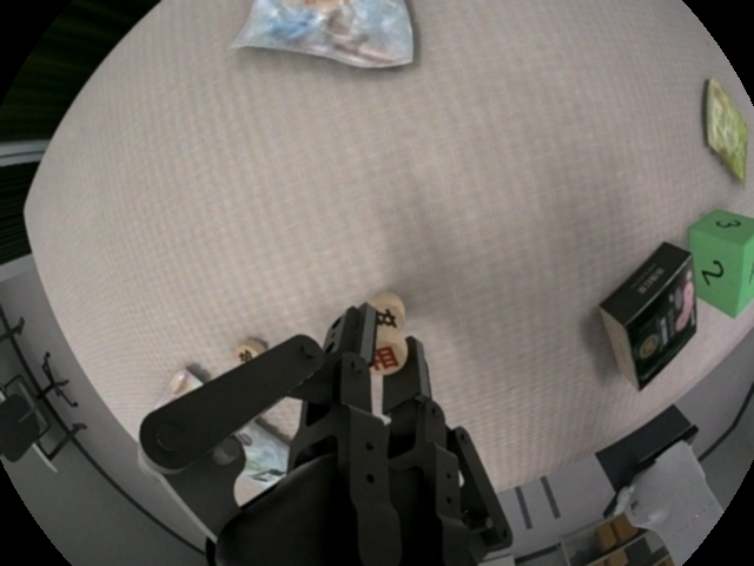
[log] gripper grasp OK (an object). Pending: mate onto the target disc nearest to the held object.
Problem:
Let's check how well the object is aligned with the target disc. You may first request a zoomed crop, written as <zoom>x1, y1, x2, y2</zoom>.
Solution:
<zoom>340, 280, 460, 400</zoom>
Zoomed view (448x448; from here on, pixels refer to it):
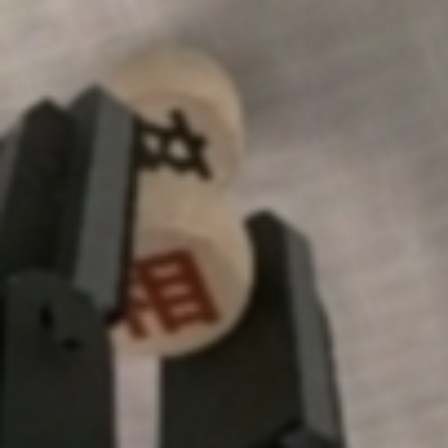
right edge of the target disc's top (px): (240,161)
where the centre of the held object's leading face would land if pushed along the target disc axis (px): (163,130)
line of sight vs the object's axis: 42°
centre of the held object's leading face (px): (153,237)
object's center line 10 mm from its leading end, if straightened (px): (149,281)
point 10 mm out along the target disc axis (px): (162,186)
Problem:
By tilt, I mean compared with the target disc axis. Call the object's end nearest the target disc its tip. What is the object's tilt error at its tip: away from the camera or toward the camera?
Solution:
The tip is off by 10° toward the camera.
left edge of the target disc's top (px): (89,148)
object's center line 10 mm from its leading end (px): (150,292)
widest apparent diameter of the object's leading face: 185 px
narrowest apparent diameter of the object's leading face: 136 px
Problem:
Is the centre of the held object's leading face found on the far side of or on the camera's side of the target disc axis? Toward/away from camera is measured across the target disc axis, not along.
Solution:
camera's side
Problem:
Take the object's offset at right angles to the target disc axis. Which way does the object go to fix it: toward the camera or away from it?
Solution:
Away from the camera, 4.4 mm.
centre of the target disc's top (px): (165,155)
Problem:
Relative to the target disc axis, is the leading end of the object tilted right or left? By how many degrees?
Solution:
left, 1°
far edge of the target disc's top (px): (159,219)
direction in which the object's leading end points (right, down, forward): [0.05, -0.49, 0.87]
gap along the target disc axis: 31.6 mm
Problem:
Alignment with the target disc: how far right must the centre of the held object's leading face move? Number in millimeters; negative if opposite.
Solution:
0.6
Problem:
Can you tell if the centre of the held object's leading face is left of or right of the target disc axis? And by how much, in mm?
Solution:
left, 0.6 mm
